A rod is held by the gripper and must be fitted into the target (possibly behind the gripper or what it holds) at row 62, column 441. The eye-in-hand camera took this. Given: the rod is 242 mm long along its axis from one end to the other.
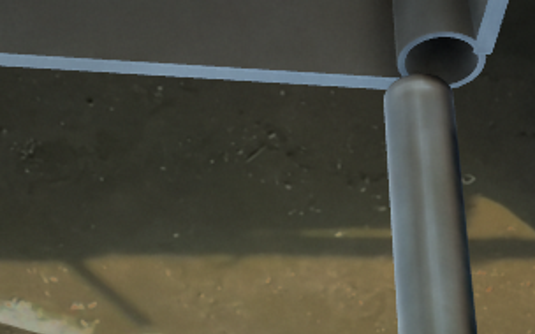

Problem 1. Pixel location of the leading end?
(418, 97)
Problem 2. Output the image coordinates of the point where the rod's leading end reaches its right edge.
(453, 93)
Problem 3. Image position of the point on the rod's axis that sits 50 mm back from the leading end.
(434, 296)
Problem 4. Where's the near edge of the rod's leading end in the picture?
(416, 72)
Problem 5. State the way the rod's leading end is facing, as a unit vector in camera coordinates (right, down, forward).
[-0.04, -0.81, 0.59]
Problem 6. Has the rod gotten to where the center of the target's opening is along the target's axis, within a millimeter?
no
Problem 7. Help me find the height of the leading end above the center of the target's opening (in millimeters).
7 mm
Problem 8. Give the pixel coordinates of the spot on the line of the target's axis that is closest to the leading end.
(443, 87)
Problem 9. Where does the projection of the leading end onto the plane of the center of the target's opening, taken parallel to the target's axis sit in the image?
(416, 71)
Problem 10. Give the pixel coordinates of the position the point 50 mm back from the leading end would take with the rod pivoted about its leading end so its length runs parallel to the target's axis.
(434, 306)
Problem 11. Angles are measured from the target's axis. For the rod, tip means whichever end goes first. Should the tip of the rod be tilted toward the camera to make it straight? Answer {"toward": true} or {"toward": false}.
{"toward": true}
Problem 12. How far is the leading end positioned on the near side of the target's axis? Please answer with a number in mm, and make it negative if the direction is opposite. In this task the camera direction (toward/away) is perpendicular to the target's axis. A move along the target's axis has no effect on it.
-2
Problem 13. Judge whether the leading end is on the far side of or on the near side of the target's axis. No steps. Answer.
far side
